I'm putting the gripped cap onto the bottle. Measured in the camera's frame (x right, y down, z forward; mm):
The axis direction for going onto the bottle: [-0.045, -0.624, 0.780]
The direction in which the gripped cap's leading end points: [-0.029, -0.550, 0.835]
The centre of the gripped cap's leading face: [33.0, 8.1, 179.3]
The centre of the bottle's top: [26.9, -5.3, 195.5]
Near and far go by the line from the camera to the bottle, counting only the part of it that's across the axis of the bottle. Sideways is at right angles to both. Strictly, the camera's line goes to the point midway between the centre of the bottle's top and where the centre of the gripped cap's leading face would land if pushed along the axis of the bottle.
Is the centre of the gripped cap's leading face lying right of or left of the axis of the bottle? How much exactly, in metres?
right, 0.0048 m
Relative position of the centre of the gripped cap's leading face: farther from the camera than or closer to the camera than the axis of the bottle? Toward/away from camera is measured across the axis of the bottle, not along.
farther
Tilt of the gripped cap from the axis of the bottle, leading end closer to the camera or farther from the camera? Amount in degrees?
farther, 5°
